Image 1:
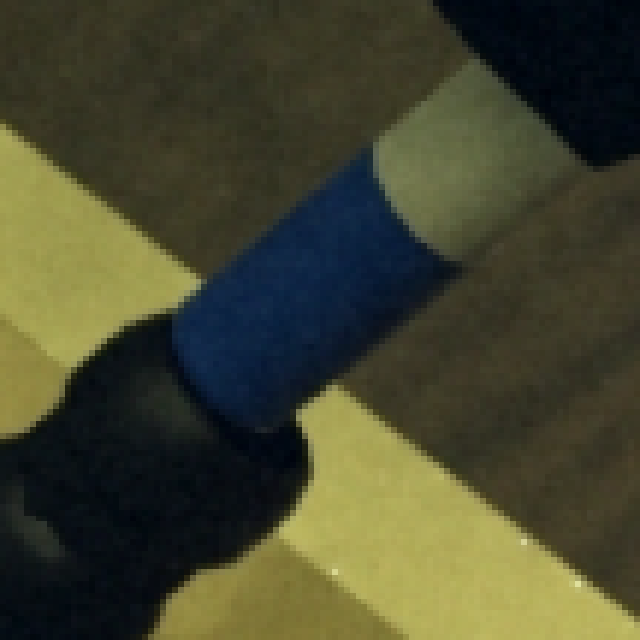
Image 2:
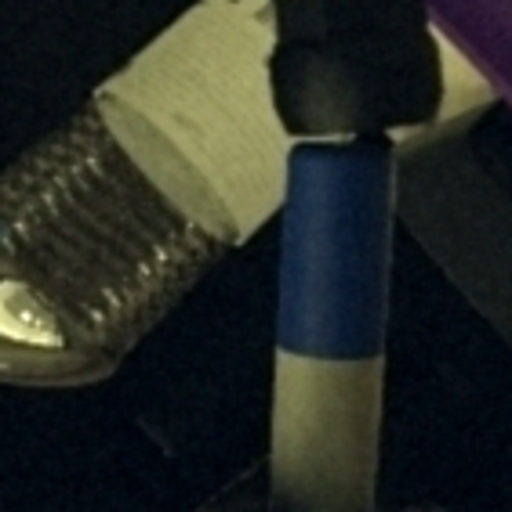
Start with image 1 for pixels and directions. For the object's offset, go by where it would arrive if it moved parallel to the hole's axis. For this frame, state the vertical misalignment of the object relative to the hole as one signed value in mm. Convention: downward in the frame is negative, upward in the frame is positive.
+1.6 mm
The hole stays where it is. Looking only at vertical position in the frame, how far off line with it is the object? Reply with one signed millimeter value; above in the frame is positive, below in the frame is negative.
+1.6 mm
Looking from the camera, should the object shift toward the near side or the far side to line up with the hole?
Far side
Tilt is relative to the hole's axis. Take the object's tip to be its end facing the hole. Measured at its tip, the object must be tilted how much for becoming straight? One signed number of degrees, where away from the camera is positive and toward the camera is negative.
-10°
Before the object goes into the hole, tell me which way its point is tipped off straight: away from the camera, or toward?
Away
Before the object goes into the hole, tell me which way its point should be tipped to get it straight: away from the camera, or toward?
Toward
